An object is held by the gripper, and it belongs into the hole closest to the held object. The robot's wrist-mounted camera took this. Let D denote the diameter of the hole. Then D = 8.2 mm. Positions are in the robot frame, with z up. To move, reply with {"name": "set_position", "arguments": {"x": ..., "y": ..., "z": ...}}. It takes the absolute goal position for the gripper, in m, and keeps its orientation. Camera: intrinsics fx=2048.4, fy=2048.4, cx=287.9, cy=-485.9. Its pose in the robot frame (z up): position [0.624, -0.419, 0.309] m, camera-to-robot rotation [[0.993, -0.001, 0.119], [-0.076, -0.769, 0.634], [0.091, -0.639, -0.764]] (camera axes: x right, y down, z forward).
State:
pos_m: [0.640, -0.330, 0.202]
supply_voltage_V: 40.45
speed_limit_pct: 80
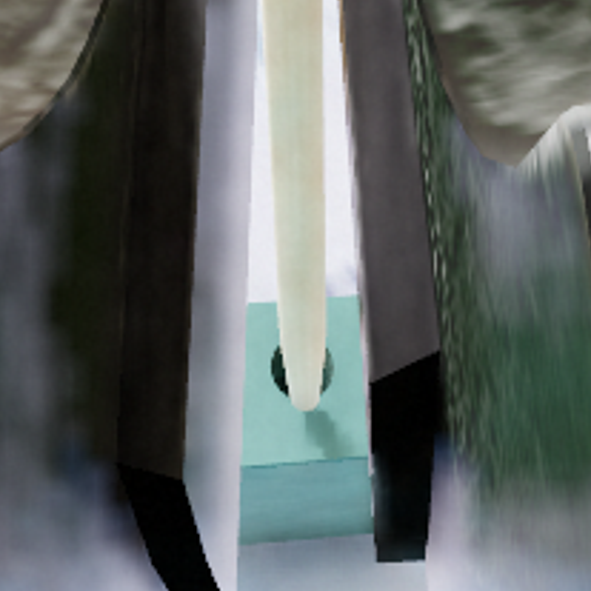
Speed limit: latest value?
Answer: 80%
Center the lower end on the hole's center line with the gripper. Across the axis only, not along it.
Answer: {"name": "set_position", "arguments": {"x": 0.640, "y": -0.325, "z": 0.202}}
